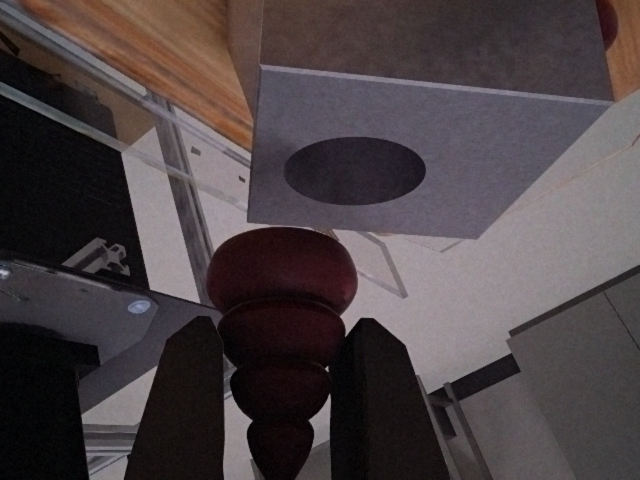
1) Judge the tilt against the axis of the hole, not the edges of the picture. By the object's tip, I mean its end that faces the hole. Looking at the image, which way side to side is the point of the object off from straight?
Left

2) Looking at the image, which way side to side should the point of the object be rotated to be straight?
Right

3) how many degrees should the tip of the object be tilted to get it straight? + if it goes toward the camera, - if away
+8°

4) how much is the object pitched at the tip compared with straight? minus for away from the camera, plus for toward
-8°

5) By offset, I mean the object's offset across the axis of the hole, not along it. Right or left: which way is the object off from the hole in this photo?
It's off to the left.

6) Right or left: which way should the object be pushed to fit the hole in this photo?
It should be pushed to the right.

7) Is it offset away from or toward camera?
Toward

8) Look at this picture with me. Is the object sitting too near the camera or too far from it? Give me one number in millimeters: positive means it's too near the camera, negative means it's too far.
+7.4 mm
